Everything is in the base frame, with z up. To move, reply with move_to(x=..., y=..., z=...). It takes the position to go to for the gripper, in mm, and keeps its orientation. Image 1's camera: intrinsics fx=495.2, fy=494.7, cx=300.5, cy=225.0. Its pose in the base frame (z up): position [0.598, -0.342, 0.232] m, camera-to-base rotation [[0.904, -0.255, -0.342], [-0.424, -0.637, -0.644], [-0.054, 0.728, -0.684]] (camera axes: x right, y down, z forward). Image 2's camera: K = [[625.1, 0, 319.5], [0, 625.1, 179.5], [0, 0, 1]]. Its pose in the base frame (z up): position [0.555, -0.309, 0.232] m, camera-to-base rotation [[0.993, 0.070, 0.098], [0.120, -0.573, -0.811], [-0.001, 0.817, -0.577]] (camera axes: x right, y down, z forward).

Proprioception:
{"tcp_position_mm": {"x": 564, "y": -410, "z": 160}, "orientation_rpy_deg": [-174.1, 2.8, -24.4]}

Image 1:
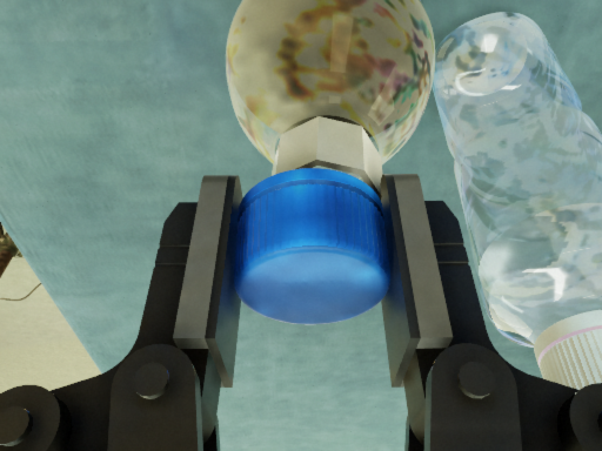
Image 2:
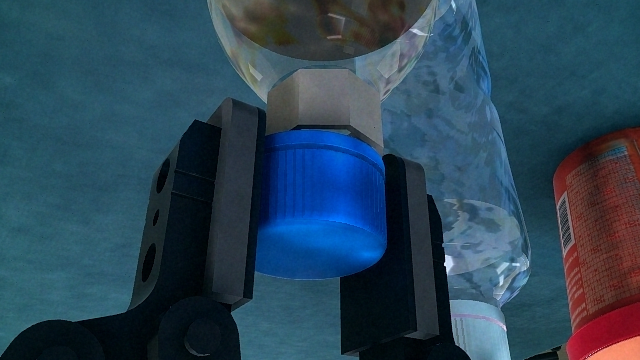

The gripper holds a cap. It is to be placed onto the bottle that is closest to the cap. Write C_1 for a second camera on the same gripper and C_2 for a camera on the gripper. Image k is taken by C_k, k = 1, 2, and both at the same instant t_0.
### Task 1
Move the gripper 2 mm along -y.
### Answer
move_to(x=564, y=-412, z=160)
